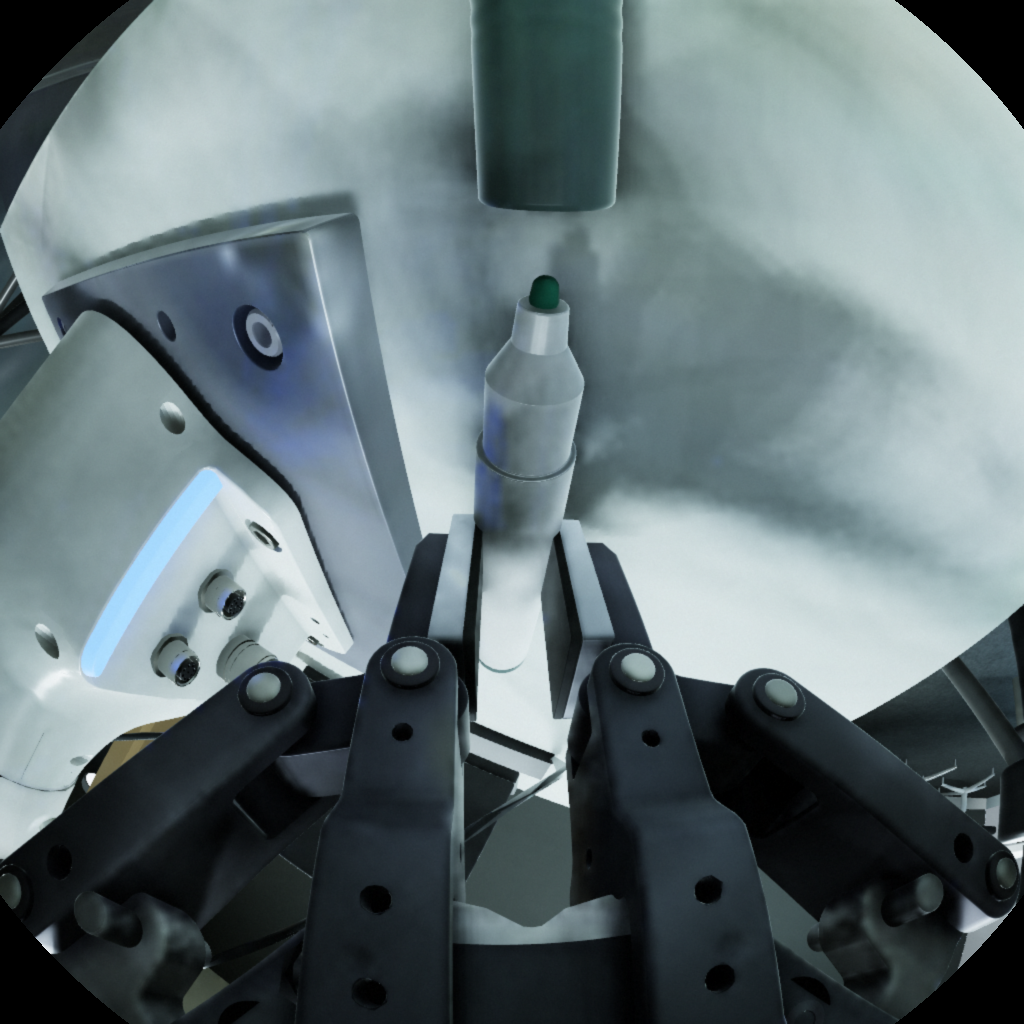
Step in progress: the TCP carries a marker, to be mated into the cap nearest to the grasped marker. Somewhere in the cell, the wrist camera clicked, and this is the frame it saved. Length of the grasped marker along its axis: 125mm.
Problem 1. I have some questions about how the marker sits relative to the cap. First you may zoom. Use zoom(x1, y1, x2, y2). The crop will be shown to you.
zoom(390, 170, 680, 460)
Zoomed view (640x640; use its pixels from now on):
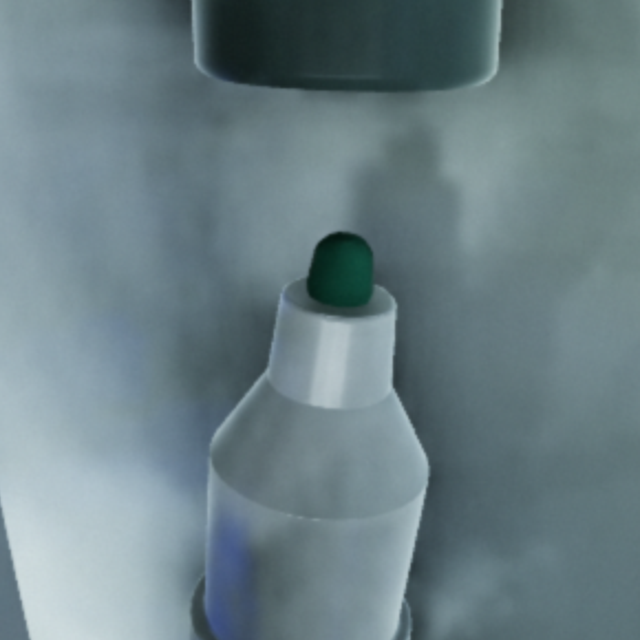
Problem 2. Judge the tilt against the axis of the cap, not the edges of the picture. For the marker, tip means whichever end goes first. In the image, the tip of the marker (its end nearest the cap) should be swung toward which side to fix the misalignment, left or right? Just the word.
left
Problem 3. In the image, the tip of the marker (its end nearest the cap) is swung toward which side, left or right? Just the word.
right
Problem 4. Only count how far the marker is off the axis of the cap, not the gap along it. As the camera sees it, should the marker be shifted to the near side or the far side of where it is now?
the far side
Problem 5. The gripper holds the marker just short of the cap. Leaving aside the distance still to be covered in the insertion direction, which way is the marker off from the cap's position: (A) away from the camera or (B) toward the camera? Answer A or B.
B
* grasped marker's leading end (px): (346, 235)
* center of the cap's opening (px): (346, 66)
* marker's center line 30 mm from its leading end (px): (301, 606)
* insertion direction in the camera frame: [-0.02, -0.65, -0.76]
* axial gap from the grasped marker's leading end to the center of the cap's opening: 10.0 mm
